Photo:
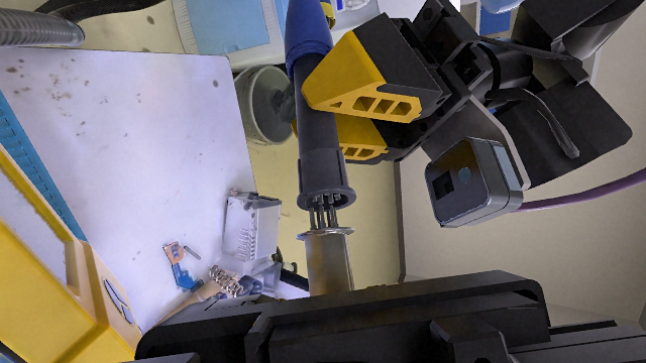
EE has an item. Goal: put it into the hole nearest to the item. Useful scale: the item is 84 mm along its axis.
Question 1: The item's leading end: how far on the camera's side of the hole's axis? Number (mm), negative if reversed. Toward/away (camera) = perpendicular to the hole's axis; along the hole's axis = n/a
-3.6
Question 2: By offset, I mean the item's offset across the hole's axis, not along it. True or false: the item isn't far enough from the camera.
False
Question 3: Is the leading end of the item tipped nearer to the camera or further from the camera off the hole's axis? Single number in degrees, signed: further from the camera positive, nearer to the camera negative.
-6
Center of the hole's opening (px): (326, 201)
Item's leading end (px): (321, 208)
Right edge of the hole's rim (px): (348, 199)
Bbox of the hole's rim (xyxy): [305, 193, 348, 209]
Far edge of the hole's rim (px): (327, 209)
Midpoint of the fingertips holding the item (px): (336, 327)
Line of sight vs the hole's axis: 69°
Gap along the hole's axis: 1.7 mm
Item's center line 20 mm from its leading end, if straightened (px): (325, 247)
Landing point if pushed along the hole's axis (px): (321, 205)
